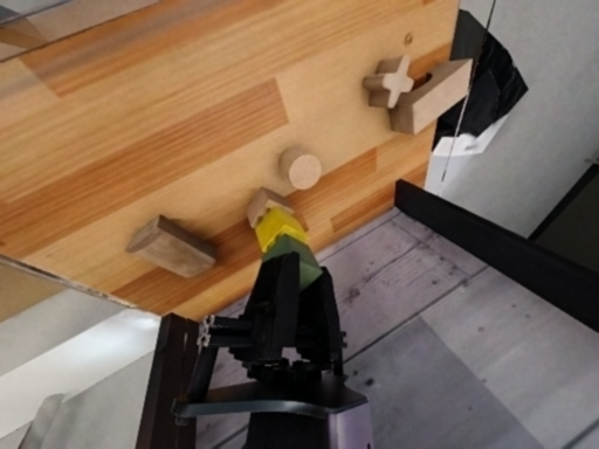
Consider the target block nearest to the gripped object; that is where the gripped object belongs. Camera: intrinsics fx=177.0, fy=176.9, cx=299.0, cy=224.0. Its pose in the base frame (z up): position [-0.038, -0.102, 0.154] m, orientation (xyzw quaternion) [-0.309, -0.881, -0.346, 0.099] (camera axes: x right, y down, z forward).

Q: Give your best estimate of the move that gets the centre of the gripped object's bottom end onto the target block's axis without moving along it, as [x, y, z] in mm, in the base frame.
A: [-3.6, -1.1, 0.0]
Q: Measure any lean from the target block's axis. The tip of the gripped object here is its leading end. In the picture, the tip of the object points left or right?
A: right
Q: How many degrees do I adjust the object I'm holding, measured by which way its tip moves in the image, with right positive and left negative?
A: -5°
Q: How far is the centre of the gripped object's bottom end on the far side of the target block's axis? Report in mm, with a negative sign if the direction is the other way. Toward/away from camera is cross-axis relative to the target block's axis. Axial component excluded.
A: 2
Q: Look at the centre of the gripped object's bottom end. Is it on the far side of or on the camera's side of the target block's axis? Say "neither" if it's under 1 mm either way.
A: far side
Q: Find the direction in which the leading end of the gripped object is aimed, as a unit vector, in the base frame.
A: [-0.08, 0.03, -1.00]
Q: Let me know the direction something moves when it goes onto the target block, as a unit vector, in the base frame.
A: [0.00, 0.00, -1.00]
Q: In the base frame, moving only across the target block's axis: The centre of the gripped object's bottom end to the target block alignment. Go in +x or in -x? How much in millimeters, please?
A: -x, 4 mm
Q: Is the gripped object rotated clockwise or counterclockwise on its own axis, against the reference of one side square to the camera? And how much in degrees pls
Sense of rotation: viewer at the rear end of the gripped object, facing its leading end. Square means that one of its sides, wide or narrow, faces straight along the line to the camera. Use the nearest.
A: counterclockwise, 34°
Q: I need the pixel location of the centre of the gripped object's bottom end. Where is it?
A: (285, 251)
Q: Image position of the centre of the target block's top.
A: (286, 244)
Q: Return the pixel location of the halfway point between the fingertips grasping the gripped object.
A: (296, 263)
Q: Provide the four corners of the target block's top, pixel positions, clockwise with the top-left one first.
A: (285, 224), (309, 237), (288, 262), (261, 252)
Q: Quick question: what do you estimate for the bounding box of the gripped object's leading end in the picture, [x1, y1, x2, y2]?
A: [260, 231, 309, 268]
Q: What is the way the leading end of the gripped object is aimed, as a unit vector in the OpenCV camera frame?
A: [-0.31, -0.58, 0.76]
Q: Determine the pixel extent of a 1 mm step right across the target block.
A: 1.3
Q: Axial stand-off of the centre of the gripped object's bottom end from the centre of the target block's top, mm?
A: 4 mm
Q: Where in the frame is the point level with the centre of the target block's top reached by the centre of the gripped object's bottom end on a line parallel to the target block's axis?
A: (283, 248)
